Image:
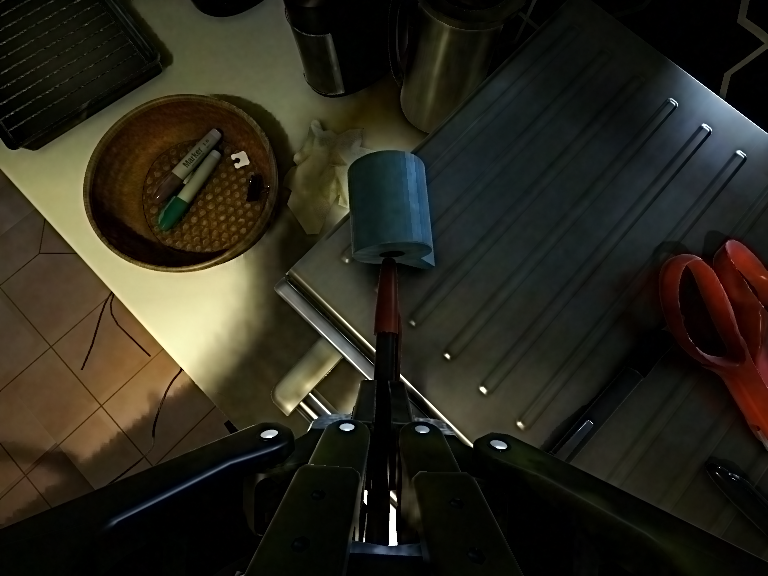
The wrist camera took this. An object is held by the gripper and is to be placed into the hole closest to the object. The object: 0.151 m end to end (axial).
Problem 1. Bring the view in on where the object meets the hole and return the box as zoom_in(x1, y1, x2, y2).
zoom_in(320, 220, 440, 340)
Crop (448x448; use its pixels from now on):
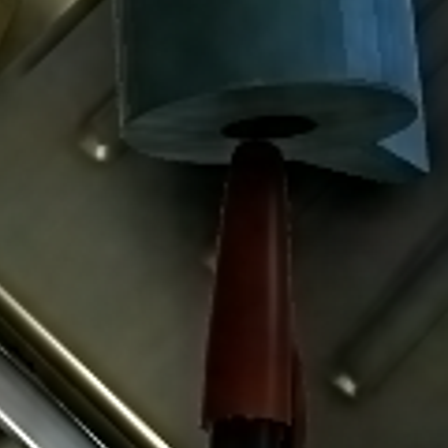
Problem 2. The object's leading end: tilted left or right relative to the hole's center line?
Right
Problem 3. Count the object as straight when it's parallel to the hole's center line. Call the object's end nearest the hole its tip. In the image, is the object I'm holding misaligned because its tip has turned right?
Yes
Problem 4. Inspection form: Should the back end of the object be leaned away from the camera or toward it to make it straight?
The back end should be leaned 14° away from the camera.
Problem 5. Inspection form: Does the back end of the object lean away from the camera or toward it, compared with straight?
The back end leans 14° toward the camera.
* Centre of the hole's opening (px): x=270, y=128
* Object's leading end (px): x=257, y=151
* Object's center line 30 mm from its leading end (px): x=247, y=370
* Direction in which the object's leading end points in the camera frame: [0.05, -0.92, 0.38]
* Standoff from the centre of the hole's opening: 2.3 mm
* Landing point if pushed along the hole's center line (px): x=256, y=134
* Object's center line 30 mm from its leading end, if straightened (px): x=275, y=379
